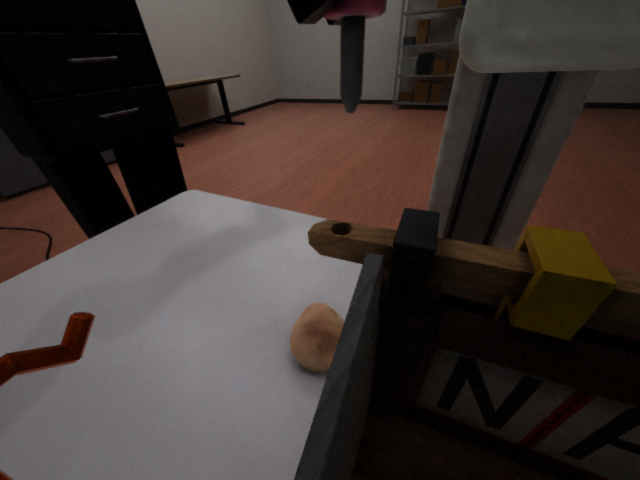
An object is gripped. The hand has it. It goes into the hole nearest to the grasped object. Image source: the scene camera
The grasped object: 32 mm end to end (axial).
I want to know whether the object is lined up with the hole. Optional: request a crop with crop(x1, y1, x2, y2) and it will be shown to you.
crop(200, 0, 520, 320)
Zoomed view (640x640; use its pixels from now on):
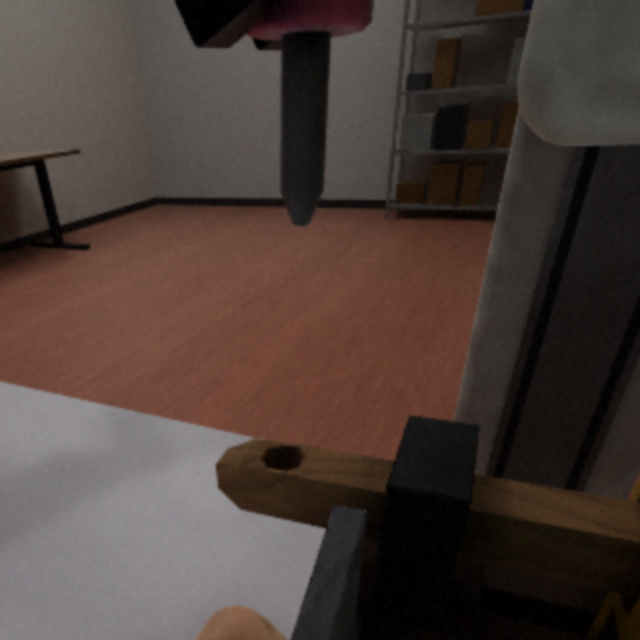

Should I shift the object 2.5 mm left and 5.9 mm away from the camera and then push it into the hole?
Not yet. That move goes the wrong way. Move the object 2.5 mm left and 5.9 mm towards the camera. Then guide it straight in.

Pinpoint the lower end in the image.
[301, 225]

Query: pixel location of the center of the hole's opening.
[283, 457]

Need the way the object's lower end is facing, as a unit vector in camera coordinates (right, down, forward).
[0.04, 0.82, 0.57]

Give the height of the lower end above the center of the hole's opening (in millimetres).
32.2

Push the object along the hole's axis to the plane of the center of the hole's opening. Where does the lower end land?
[299, 437]

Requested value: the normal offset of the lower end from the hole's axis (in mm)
6.4
